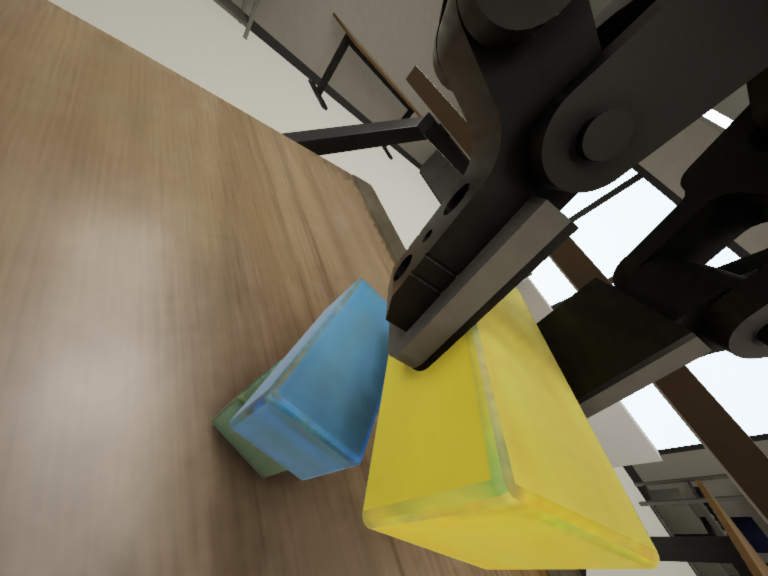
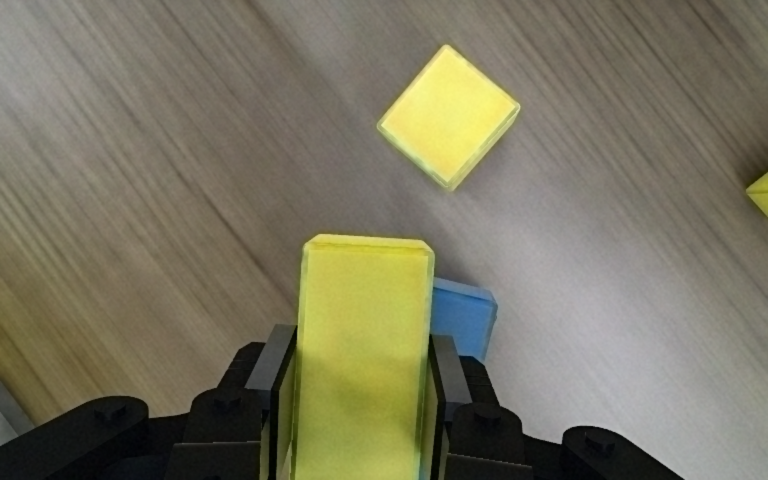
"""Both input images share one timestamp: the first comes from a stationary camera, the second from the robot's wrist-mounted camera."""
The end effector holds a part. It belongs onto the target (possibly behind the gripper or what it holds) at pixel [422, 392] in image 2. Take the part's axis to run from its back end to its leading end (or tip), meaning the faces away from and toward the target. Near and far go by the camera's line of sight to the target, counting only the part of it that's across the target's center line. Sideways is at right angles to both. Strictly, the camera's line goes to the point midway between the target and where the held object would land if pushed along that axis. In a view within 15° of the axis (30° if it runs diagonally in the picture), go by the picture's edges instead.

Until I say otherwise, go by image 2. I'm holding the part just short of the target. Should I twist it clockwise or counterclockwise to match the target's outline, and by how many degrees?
Clockwise, 9 degrees.

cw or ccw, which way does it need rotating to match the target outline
cw

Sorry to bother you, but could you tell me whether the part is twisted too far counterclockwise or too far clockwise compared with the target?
Counterclockwise

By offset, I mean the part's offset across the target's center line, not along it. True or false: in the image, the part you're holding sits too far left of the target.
True

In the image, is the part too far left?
Yes

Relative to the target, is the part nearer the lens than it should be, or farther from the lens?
Nearer

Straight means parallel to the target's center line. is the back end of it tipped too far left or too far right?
right

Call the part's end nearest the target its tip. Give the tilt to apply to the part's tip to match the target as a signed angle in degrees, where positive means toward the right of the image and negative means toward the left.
+8°

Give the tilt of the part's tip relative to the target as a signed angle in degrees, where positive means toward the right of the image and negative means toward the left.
-8°
